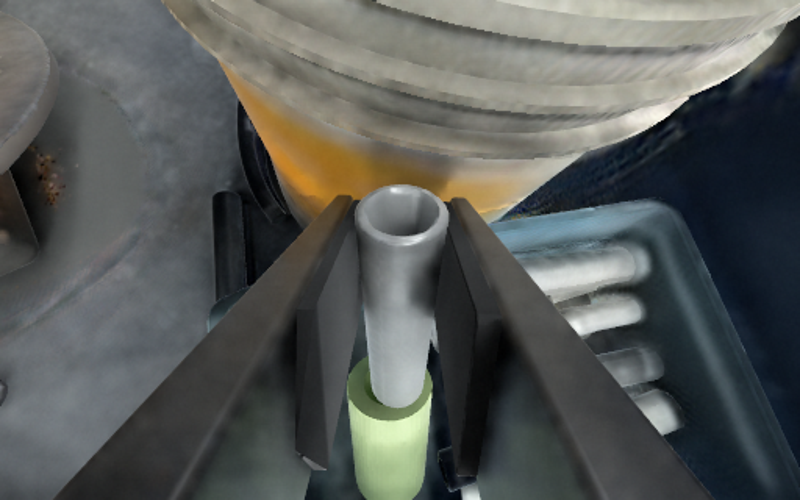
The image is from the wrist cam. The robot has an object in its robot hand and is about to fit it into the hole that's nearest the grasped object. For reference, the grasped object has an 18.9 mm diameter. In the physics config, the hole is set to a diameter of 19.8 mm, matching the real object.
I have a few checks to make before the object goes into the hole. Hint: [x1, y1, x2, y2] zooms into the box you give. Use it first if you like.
[280, 230, 550, 500]
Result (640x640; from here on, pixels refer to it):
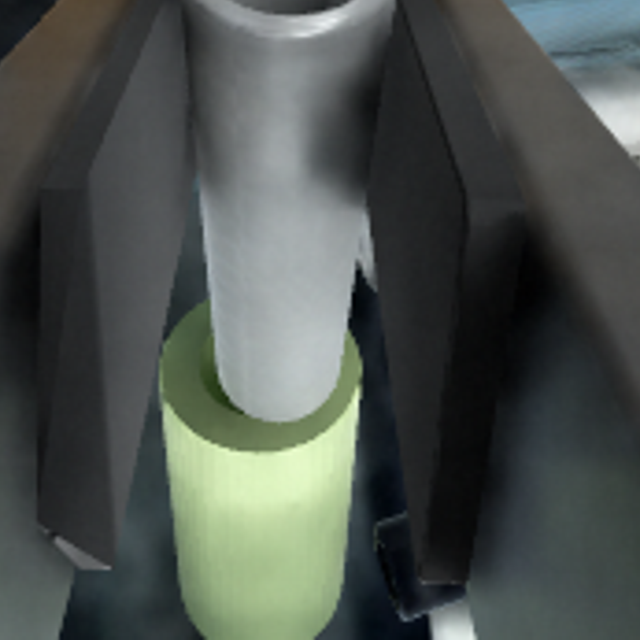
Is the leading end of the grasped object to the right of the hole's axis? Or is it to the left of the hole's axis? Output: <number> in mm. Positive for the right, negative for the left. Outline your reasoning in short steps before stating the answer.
Leading end at [278, 361], hole at [260, 361]
Gap along the axis ≈ 5.2 mm
Pushed straight in, it lands at [278, 382]
Its miss has a component of 17.8 px to the right
Scale that way ≈ 6.28 px/mm
Offset = 17.8 / 6.28 = 2.8 mm
So: 2.8
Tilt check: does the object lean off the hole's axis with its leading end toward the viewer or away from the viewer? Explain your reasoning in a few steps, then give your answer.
If it were straight, the object would be seen about 38° from end-on
It's seen about 23° from end-on
Its back end leans 38 - 23 = 15° toward the viewer, so its leading end points away from the viewer
So: Away
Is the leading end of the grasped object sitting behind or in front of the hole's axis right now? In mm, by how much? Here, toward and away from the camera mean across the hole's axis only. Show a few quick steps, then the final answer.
Leading end at [278, 361], hole at [260, 361]
Gap along the axis ≈ 5.2 mm
Pushed straight in, it lands at [278, 382]
Its miss has a component of 21.8 px toward the viewer
Scale that way ≈ 5.33 px/mm
Offset = 21.8 / 5.33 = 4.1 mm
So: In front, 4.1 mm
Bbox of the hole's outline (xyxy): [198, 312, 322, 416]
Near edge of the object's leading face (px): [278, 424]
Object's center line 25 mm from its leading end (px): [280, 280]
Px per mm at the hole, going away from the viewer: 5.2
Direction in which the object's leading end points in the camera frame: [-0.02, 0.69, 0.72]
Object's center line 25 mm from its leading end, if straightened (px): [279, 241]
